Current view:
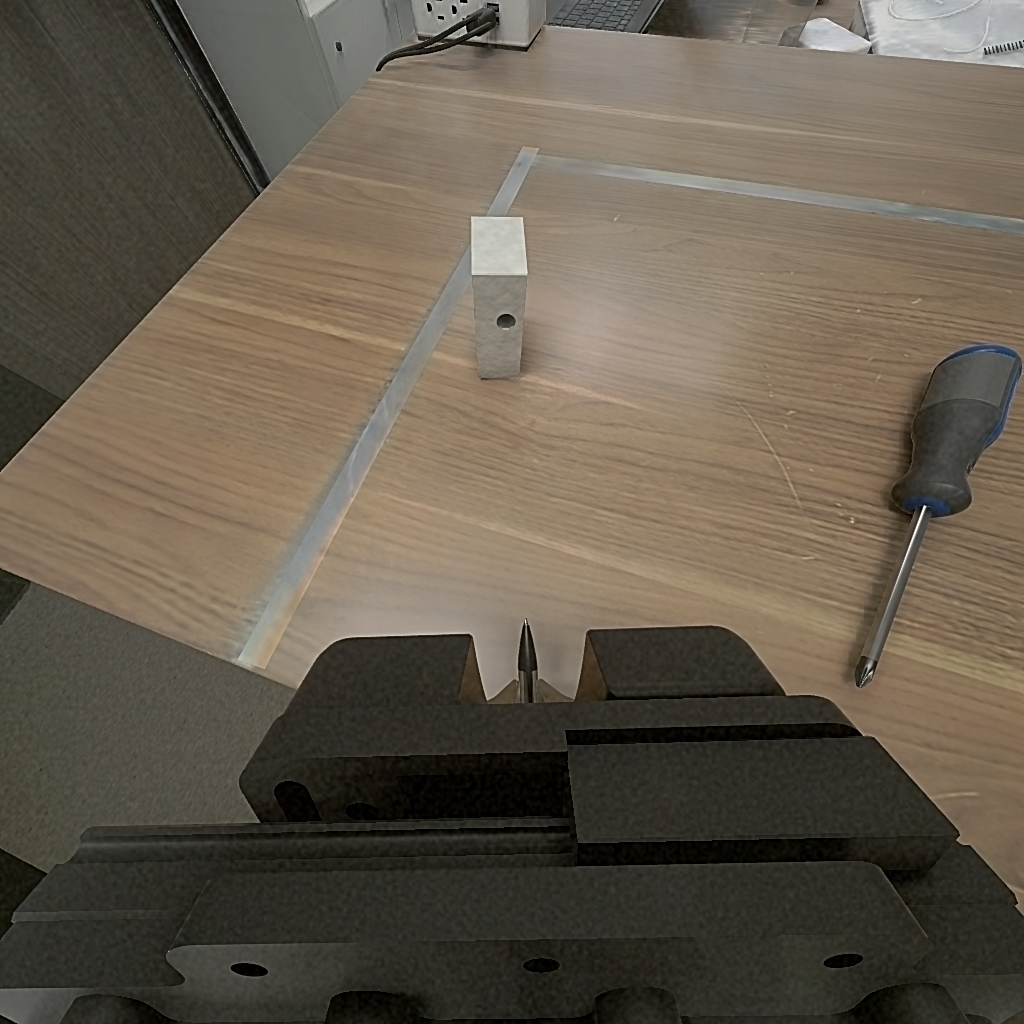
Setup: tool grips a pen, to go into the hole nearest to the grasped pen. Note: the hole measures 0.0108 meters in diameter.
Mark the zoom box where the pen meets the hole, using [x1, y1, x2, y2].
[320, 210, 900, 790]
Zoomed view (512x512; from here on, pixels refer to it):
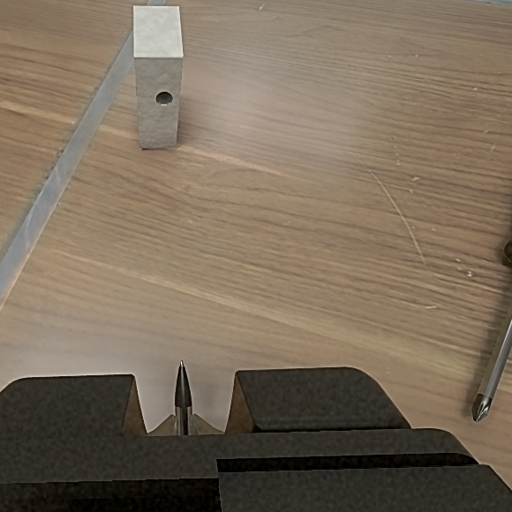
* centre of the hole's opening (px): (164, 98)
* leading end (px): (181, 360)
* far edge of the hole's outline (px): (164, 105)
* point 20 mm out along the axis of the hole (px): (165, 122)
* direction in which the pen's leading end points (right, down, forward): [-0.04, -0.99, 0.10]
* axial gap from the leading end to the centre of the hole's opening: 161.1 mm
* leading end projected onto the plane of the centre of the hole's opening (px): (167, 102)
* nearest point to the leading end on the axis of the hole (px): (177, 359)
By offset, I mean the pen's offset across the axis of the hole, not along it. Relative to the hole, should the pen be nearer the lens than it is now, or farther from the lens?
Nearer
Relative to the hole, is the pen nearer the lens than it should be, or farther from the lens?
Farther
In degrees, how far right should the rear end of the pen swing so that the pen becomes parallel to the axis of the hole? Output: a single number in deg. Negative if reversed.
1
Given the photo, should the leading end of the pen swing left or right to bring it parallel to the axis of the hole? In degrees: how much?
left, 1 degree
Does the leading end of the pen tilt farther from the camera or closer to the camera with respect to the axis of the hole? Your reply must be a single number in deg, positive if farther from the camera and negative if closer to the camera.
-16
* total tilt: 16 degrees
